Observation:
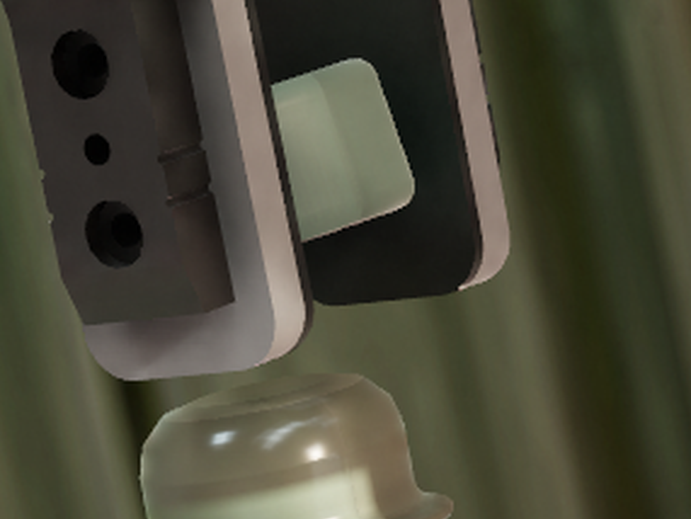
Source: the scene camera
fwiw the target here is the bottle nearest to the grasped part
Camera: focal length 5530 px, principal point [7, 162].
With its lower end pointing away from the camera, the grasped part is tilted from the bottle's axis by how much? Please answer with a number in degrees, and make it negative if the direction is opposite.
-5
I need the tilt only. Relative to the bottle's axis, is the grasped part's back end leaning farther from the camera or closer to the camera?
farther
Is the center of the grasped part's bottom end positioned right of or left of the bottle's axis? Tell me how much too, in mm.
4.1 mm right
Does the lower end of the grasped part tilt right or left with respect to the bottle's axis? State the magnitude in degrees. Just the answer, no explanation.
7 degrees right
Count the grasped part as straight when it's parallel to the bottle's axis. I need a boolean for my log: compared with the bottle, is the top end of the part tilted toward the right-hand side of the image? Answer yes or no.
no
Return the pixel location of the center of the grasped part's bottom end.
[274, 251]
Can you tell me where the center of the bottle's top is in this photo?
[260, 390]
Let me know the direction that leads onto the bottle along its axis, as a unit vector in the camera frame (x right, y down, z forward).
[0.21, 0.98, 0.07]
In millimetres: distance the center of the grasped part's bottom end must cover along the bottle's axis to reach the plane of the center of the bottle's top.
12.8 mm
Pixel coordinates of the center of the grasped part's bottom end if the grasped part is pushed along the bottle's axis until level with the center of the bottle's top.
[301, 380]
